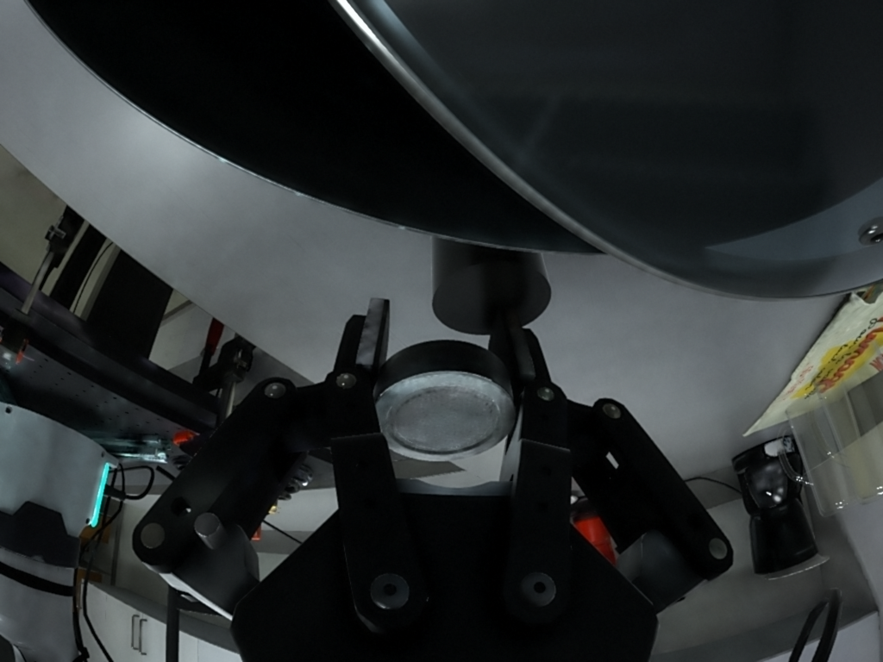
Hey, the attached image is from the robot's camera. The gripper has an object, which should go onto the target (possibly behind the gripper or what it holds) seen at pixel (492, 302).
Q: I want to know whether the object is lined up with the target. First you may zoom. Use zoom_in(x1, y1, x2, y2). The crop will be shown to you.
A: zoom_in(300, 220, 660, 580)
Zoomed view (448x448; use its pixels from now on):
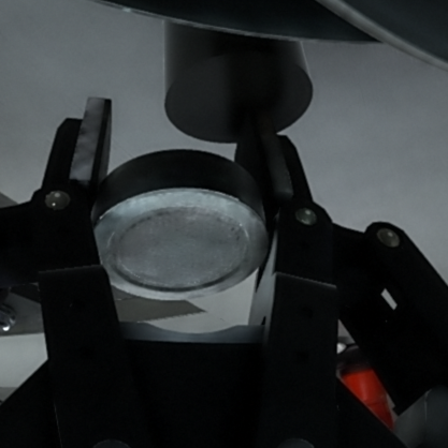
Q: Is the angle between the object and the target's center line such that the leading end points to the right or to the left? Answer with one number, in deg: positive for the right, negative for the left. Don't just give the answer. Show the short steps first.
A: Leading end at (176, 211)
10 mm back along its center line: (178, 244)
If it were straight, that would be at (178, 249)
The difference has a component of 1.1 px to the right
At about 4.33 px/mm, that's 1.1 / 4.33 = 0.3 mm
Its back end leans asin(0.3 / 10) = 2° that way, so its leading end points to the left
So: -2
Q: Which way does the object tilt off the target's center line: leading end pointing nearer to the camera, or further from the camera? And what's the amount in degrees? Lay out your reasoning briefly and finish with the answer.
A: If it were straight, the object would be seen about 64° from end-on
It's seen about 49° from end-on
Its back end leans 64 - 49 = 15° nearer to the camera, so its leading end points further from the camera
So: 15° further
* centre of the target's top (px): (239, 103)
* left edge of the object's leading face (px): (93, 218)
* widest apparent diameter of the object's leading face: 169 px
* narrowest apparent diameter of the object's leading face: 111 px
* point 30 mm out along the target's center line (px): (252, 201)
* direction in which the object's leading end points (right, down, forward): [-0.04, -0.65, 0.76]
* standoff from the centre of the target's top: 30.6 mm
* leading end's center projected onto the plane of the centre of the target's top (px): (172, 110)
